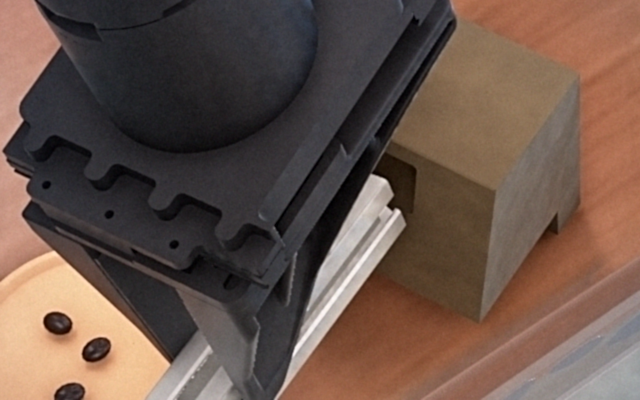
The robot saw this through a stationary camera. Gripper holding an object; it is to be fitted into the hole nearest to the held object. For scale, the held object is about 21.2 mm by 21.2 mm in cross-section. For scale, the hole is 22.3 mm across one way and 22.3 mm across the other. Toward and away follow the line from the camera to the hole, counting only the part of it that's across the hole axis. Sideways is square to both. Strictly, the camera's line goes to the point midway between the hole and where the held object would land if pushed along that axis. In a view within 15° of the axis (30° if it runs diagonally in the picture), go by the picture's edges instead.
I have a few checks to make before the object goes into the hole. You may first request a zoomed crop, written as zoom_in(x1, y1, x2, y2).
zoom_in(290, 100, 450, 260)
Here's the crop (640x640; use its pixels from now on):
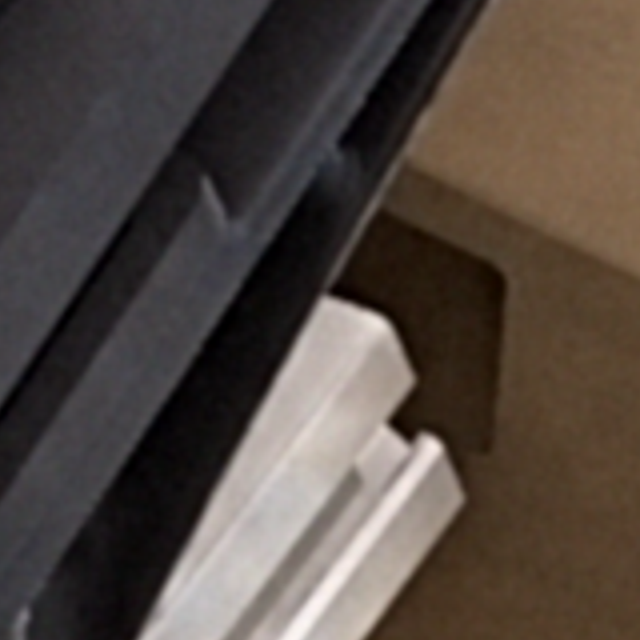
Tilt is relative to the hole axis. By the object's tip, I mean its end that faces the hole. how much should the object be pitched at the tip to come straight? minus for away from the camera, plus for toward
-8°
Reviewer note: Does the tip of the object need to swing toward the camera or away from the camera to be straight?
The tip needs to swing 8° away from the camera.
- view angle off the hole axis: 57 deg
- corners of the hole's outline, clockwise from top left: (233, 135), (508, 270), (492, 461), (223, 327)
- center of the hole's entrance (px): (363, 299)
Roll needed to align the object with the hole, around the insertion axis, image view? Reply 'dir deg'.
cw 17
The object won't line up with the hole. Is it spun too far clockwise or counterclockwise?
It's spun 17° too far counterclockwise.
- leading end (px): (308, 370)
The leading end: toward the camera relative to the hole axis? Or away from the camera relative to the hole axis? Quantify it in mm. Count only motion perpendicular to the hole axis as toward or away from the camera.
0 mm
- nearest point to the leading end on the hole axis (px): (309, 371)
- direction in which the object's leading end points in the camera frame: [0.56, -0.73, 0.40]
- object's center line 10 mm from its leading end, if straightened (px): (234, 467)
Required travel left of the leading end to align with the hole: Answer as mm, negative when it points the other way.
0
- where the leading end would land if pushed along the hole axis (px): (362, 298)
